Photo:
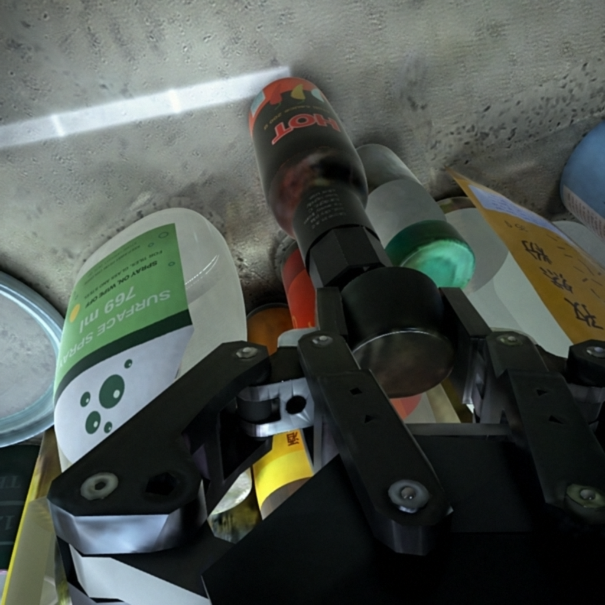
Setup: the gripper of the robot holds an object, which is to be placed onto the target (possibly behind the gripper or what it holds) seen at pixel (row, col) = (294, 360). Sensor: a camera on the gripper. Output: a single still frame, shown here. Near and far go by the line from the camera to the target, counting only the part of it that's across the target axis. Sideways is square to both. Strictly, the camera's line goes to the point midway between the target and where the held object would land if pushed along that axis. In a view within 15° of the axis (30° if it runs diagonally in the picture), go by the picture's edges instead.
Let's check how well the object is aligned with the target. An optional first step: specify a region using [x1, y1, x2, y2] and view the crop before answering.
[300, 180, 530, 410]
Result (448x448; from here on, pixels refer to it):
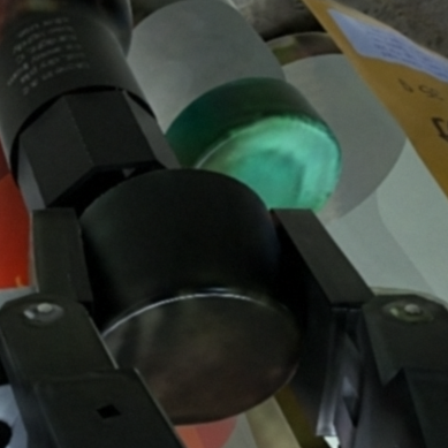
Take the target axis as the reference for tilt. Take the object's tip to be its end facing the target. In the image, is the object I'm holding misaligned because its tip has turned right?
Yes
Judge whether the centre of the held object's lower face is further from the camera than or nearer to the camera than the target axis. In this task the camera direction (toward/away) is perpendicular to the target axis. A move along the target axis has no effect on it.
Nearer
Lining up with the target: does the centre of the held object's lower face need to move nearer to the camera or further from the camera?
Further
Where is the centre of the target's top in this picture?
[117, 223]
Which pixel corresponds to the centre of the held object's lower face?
[169, 244]
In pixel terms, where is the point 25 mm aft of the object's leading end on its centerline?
[193, 362]
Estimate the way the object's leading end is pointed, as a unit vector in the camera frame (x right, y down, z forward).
[-0.03, -0.70, 0.72]
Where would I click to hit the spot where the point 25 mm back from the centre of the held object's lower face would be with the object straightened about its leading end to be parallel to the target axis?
[222, 354]
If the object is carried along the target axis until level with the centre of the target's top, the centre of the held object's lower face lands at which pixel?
[149, 203]
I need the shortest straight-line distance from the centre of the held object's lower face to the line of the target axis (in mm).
6.7 mm
